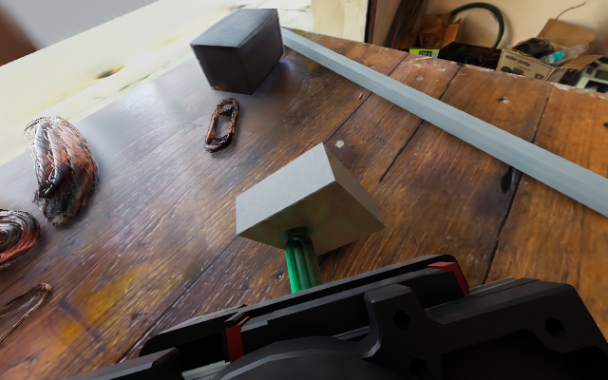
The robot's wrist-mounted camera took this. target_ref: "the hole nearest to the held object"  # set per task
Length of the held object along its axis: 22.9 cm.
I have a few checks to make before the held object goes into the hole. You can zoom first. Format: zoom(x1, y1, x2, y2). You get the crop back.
zoom(260, 200, 360, 300)
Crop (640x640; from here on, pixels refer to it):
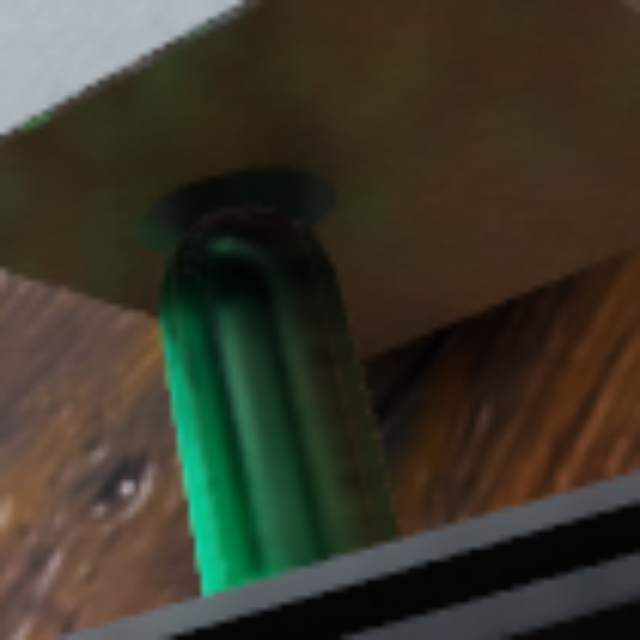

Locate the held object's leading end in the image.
(233, 224)

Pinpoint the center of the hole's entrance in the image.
(237, 216)

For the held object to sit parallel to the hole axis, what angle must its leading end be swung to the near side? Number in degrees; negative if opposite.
1

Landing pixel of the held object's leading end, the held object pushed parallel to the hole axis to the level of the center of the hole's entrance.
(232, 218)

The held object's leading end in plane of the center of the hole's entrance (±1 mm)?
Yes

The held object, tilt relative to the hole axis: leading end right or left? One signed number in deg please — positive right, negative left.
-1

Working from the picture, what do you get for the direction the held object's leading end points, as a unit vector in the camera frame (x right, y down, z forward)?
[-0.21, -0.79, 0.58]

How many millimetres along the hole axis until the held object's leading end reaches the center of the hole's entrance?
0.6 mm
